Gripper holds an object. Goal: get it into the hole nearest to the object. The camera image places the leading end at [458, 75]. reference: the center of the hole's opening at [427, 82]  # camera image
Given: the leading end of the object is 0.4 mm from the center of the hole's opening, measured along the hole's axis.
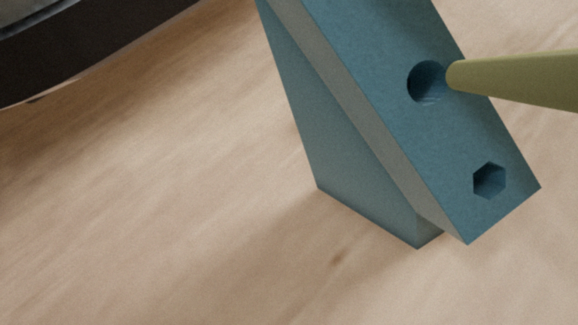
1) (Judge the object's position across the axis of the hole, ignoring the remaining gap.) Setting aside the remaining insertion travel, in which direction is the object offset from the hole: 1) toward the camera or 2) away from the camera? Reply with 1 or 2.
2
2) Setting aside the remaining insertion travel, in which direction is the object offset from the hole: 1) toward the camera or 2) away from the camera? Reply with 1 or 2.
2
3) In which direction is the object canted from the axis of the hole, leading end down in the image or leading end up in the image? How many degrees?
Up, 4°
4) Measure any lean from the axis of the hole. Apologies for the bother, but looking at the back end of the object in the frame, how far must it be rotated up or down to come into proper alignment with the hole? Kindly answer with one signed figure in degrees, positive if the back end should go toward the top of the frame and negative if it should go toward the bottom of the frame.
+4°
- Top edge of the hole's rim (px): [427, 59]
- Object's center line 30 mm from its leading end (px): [539, 78]
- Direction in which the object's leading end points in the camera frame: [-0.16, -0.25, 0.96]
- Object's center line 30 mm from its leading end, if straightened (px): [539, 68]
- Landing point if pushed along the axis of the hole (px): [458, 75]
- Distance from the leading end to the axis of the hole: 9.7 mm
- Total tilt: 4°
